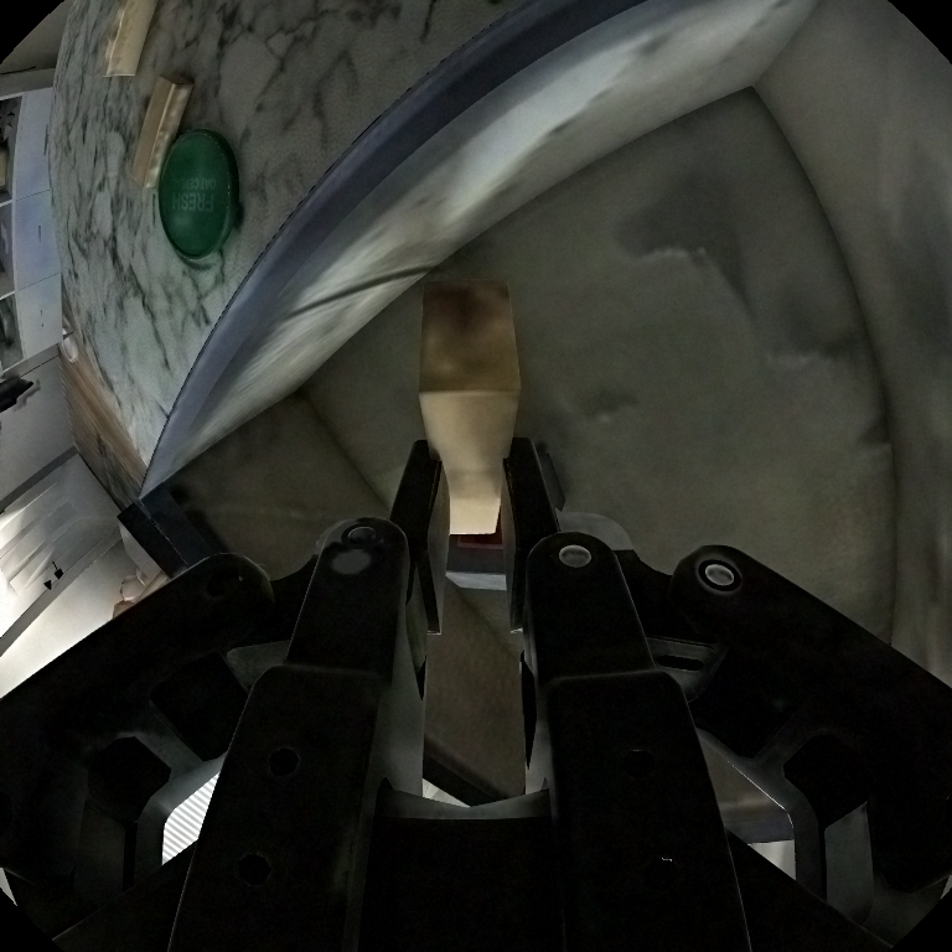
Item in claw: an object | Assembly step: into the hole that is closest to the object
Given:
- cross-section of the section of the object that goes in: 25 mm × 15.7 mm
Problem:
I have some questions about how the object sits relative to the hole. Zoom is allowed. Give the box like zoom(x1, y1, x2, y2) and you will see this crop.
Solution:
zoom(140, 240, 550, 650)
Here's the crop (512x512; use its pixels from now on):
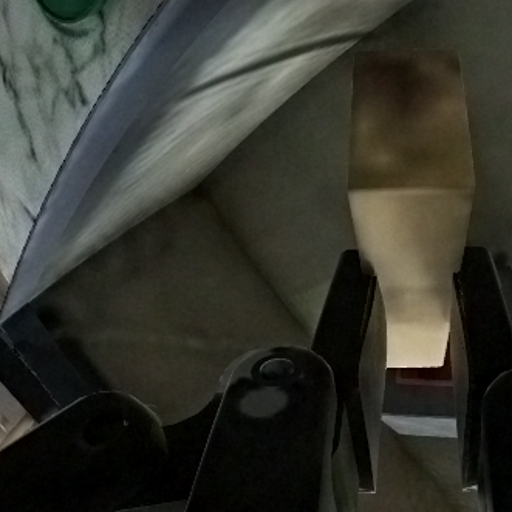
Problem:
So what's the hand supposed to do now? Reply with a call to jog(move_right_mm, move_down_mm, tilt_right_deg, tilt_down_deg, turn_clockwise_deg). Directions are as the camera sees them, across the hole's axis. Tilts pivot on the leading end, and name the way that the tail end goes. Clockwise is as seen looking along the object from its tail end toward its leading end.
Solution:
jog(-0.7, -6.0, -16, -6, 9)
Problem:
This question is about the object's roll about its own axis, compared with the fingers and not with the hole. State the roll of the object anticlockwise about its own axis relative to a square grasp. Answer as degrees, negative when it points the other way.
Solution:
+2
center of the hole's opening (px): [432, 337]
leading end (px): [410, 321]
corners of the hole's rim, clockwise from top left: [412, 298], [465, 297], [455, 380], [399, 378]
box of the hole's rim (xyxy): [399, 297, 465, 380]
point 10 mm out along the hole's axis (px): [423, 323]
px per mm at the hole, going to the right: 3.3
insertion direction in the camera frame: [0.29, 0.47, 0.83]
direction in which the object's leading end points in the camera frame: [0.01, 0.40, 0.92]
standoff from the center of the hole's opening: 23.5 mm
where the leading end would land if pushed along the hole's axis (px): [435, 356]
